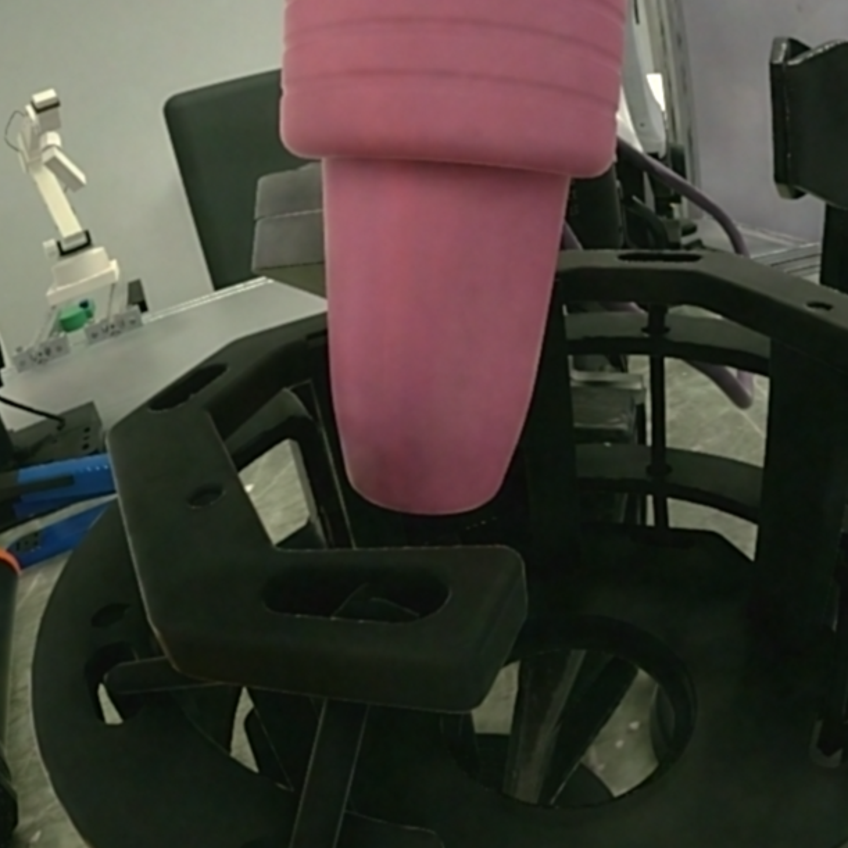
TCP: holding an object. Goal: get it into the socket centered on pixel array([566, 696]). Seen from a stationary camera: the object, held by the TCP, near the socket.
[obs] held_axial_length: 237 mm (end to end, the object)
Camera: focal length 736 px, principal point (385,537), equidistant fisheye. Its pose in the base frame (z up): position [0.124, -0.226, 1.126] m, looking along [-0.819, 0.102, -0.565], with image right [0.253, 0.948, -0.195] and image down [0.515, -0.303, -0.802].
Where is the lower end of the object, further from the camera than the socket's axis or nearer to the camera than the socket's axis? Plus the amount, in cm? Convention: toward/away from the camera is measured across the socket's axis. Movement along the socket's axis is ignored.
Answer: further, 0.8 cm
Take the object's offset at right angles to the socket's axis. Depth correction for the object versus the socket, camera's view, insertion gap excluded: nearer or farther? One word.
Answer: nearer
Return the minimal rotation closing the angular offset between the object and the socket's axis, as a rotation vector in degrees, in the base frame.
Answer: [15, 3, 0]
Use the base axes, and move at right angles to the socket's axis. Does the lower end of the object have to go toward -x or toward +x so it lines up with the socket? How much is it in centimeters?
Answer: +x, 1.2 cm
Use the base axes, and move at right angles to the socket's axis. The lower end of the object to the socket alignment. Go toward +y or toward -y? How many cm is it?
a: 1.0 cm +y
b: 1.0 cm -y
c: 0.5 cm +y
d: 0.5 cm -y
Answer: a
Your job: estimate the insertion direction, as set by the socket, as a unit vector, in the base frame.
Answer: [0.00, 0.00, -1.00]
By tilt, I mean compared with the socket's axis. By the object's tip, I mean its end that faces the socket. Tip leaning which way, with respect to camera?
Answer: Toward the camera.
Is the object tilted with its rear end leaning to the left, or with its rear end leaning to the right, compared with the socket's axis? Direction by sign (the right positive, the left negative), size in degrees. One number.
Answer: 14
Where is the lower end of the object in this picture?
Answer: (423,486)
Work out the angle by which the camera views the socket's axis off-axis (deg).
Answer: 41 deg
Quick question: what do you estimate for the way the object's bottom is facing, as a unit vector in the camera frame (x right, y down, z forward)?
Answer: [-0.05, 0.88, 0.47]
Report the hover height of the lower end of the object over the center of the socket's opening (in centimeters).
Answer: 2.8 cm
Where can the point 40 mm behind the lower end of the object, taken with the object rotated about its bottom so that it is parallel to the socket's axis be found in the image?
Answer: (344,114)
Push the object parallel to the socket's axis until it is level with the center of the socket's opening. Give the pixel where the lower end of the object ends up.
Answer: (458,663)
